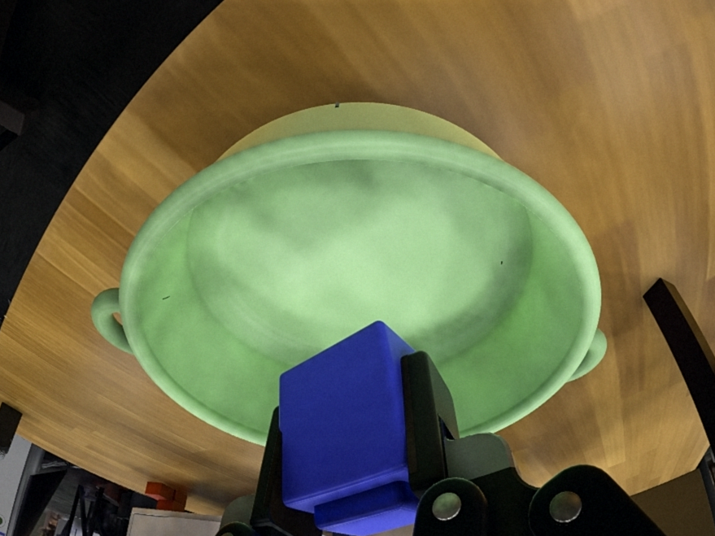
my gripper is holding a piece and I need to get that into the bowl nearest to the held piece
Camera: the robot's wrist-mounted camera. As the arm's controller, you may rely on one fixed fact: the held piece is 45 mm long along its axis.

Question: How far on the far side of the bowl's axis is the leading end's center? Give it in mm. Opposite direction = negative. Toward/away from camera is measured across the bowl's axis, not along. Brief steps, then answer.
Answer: Leading end at (359, 370), bowl at (359, 375)
Gap along the axis ≈ 4.4 mm
Pushed straight in, it lands at (359, 358)
Its miss has a component of 16.9 px closer to the camera
Scale that way ≈ 1.8 px/mm
Offset = 16.9 / 1.8 = 9.4 mm
Final answer: -9.4
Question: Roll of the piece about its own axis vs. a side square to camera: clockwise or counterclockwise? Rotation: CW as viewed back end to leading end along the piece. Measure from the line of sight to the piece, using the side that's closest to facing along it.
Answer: Counterclockwise
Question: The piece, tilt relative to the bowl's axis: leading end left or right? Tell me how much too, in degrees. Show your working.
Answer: Leading end at (359, 370)
30 mm back along its center line: (371, 466)
If it were straight, that would be at (358, 468)
The difference has a component of 13.5 px right
At about 3.96 px/mm, that's 13.5 / 3.96 = 3.4 mm
Its back end leans asin(3.4 / 30) = 7° that way, so its leading end points left
Final answer: Left, 7 degrees
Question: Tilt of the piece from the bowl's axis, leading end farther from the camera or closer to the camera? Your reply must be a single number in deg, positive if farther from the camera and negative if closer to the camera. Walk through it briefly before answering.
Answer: Leading end at (359, 370)
30 mm back along its center line: (371, 466)
If it were straight, that would be at (358, 468)
The difference has a component of 0.9 px closer to the camera
At about 1.29 px/mm, that's 0.9 / 1.29 = 0.7 mm
Its back end leans asin(0.7 / 30) = 1° that way, so its leading end points farther from the camera
Final answer: 1
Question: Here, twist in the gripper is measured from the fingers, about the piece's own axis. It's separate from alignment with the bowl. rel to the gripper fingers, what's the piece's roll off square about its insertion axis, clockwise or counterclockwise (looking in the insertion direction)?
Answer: counterclockwise
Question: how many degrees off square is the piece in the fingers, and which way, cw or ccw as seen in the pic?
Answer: 7° ccw
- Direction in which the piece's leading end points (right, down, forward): [-0.09, -0.72, 0.68]
